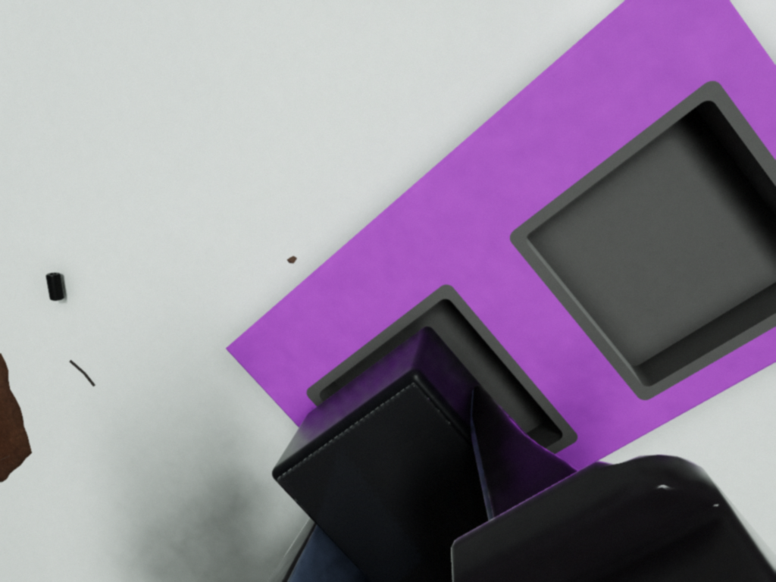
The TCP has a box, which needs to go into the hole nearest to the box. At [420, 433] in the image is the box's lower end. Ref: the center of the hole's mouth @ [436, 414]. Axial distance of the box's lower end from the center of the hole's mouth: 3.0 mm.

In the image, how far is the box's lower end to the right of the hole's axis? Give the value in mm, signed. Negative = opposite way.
-3.5
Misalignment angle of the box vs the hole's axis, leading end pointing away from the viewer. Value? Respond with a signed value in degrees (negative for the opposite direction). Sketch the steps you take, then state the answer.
If it were straight, the box would be seen about 33° from end-on
It's seen about 33° from end-on
Its rear end leans 33 - 33 = 0°
So: 0
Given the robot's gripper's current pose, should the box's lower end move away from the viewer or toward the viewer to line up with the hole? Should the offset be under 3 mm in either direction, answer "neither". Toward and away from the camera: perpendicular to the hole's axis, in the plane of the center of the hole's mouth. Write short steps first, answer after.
Leading end at [420, 433], hole at [436, 414]
Gap along the axis ≈ 3.0 mm
Pushed straight in, it lands at [421, 427]
Its miss has a component of 16.2 px away from the viewer
Scale that way ≈ 2.98 px/mm
Offset = 16.2 / 2.98 = 5.4 mm
So: Toward
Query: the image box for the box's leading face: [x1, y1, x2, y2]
[306, 321, 542, 530]
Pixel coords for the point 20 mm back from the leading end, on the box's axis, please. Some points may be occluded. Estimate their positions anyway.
[411, 476]
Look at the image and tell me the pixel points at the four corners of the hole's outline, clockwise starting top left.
[316, 394], [446, 295], [565, 436], [428, 516]
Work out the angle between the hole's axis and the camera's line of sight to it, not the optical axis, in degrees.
31
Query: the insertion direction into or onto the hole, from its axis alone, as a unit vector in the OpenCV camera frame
[0.18, -0.29, 0.94]
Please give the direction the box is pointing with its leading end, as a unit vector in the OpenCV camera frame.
[0.17, -0.29, 0.94]
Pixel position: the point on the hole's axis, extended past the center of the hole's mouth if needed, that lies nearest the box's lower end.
[435, 420]
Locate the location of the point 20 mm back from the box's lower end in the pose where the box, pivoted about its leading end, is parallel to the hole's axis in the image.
[411, 477]
